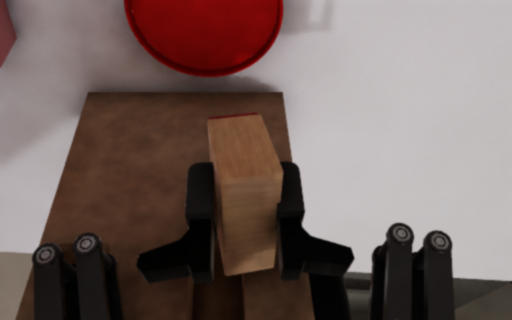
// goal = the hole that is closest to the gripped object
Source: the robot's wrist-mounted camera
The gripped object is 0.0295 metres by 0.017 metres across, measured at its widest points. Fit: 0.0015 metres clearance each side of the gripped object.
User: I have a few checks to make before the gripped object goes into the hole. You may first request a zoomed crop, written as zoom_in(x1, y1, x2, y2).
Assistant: zoom_in(100, 60, 360, 320)
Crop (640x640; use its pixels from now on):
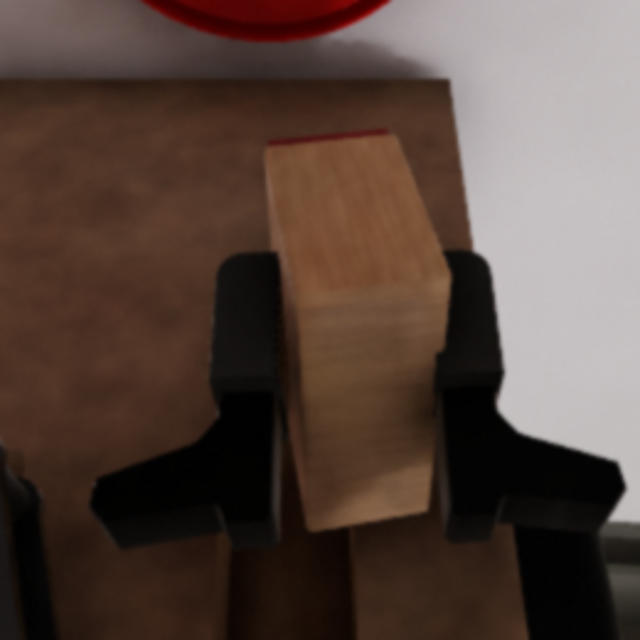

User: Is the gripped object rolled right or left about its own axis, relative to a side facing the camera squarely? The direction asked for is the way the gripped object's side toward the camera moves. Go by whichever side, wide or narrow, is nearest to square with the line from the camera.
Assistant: right

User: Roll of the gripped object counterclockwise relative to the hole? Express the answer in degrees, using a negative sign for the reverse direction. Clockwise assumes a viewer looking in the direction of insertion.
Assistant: +8.9

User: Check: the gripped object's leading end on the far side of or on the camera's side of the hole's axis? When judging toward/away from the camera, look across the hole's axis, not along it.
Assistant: far side

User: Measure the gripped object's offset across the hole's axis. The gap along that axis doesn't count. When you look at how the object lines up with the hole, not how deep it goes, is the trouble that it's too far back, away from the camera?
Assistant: Yes

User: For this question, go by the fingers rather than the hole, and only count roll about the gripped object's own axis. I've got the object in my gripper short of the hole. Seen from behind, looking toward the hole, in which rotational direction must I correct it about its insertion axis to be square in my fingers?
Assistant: Clockwise

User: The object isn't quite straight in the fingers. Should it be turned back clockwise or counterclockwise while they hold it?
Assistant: It should be turned back clockwise, 9.4 degrees.

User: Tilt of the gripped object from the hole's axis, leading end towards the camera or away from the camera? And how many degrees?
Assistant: towards, 10.8°

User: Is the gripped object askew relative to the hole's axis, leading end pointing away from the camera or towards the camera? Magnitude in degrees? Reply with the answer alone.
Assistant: towards, 10.8°

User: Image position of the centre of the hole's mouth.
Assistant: (286, 542)

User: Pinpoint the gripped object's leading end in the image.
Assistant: (349, 438)

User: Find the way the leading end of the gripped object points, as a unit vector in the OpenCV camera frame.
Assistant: [-0.02, 0.75, 0.66]

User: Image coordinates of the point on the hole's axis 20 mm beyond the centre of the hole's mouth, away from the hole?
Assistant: (280, 485)

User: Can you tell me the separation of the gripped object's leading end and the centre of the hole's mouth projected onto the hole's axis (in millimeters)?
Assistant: 9.4 mm

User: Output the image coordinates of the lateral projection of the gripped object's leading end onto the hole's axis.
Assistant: (283, 517)

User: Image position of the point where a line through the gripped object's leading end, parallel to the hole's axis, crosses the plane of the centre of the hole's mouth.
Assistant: (348, 465)
